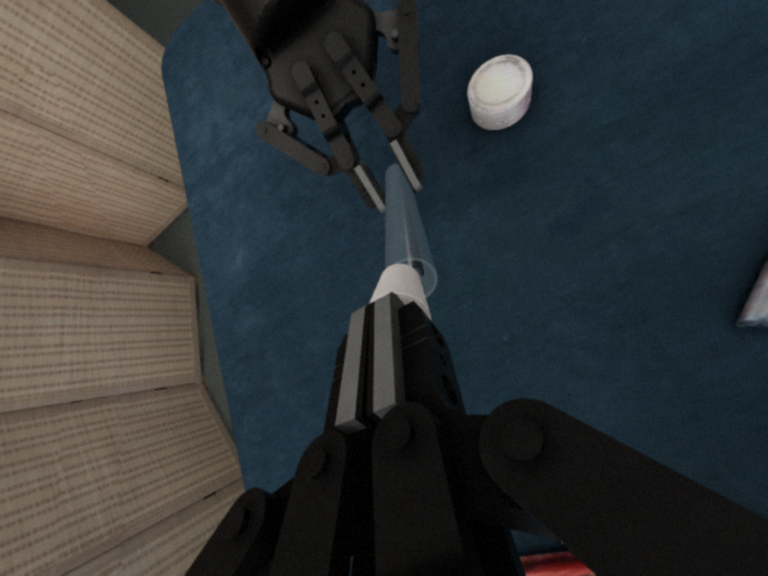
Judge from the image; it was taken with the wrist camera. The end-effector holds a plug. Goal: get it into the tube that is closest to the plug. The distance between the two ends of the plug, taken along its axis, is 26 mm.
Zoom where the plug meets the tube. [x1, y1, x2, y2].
[340, 220, 460, 340]
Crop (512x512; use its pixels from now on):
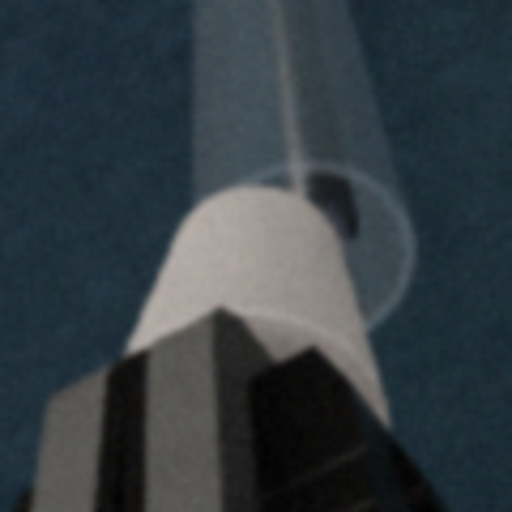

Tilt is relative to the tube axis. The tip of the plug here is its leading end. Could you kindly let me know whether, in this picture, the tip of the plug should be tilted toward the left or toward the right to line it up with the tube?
The tip should be tilted toward the left.

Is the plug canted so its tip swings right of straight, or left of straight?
Right

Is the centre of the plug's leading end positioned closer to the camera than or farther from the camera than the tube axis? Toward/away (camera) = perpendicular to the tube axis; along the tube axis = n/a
Closer

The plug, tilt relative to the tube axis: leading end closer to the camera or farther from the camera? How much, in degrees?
Farther, 1°

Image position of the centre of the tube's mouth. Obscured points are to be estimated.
(304, 262)

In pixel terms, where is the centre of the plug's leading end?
(257, 257)

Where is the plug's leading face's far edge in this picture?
(265, 328)

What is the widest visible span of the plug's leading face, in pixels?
170 px

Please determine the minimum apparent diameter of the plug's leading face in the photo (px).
146 px

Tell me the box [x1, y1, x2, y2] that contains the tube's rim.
[206, 174, 403, 344]

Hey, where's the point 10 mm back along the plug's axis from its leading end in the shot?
(253, 316)

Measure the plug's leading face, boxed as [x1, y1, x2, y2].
[172, 181, 341, 328]

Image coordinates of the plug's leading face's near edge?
(247, 181)

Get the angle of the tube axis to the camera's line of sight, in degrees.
31°

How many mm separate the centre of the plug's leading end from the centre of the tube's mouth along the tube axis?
4.1 mm

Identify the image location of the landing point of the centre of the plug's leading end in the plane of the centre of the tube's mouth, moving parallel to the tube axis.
(255, 235)

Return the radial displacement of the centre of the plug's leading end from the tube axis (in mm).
5.6 mm
